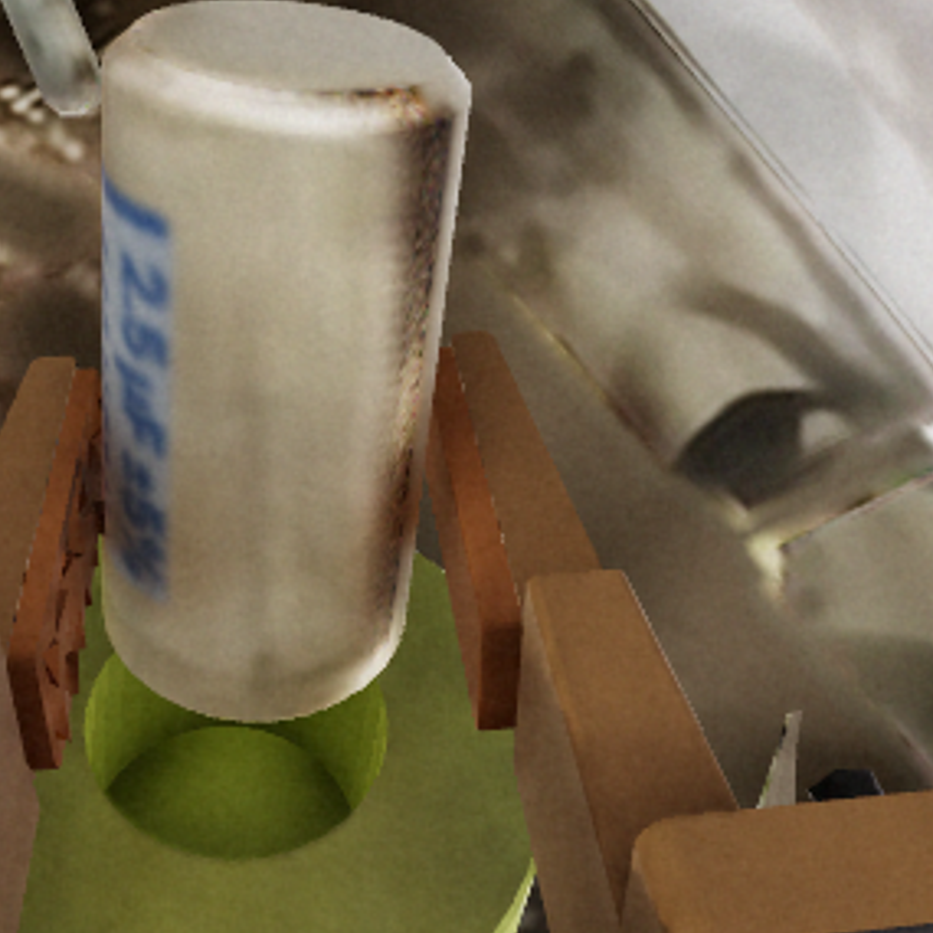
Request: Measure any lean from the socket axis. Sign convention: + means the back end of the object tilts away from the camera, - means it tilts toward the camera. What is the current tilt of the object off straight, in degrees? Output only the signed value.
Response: +3

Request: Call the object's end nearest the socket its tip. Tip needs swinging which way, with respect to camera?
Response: Away from the camera.
